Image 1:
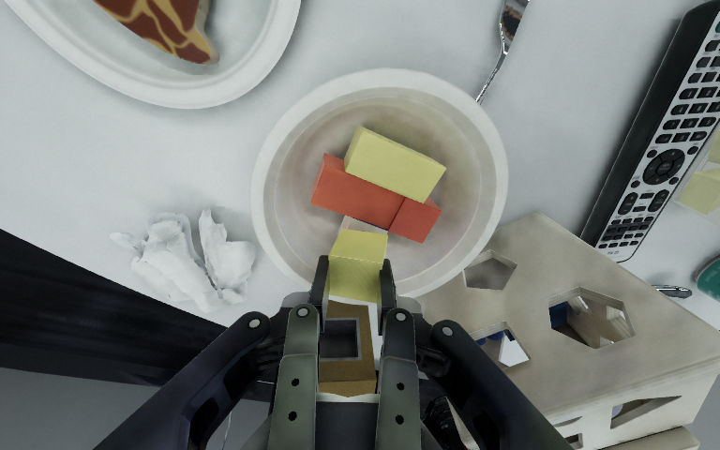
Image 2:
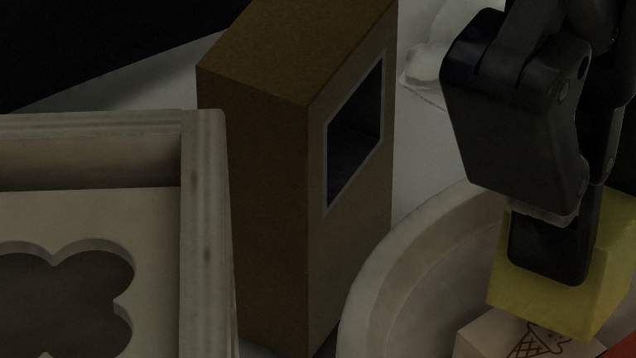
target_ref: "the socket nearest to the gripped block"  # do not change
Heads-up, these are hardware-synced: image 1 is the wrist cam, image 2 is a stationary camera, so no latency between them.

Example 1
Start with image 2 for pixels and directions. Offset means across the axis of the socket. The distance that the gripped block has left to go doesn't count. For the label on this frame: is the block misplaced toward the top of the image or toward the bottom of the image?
Bottom
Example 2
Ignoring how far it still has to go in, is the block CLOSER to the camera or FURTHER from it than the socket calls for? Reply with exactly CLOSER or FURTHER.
CLOSER
